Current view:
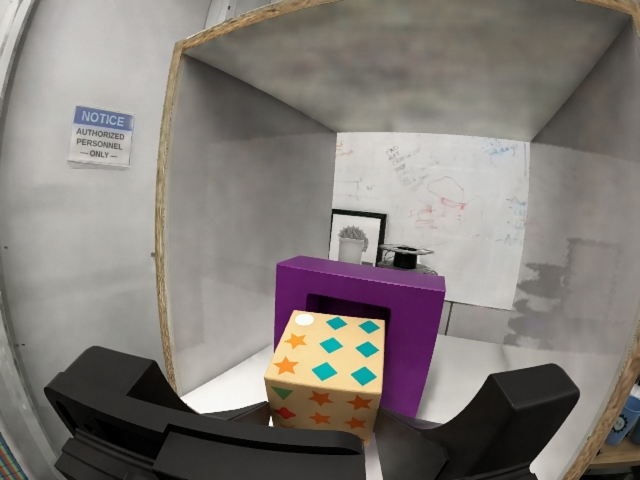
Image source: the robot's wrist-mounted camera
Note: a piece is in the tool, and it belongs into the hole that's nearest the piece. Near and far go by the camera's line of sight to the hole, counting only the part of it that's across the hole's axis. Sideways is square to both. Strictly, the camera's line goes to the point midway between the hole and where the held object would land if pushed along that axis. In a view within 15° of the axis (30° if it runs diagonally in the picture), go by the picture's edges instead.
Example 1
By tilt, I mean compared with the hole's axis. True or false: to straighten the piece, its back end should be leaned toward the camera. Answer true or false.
true
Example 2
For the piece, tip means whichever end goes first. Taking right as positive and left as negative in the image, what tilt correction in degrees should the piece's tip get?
18°
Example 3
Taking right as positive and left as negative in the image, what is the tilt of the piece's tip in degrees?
-18°
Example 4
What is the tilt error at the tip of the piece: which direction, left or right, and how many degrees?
Left, 18°
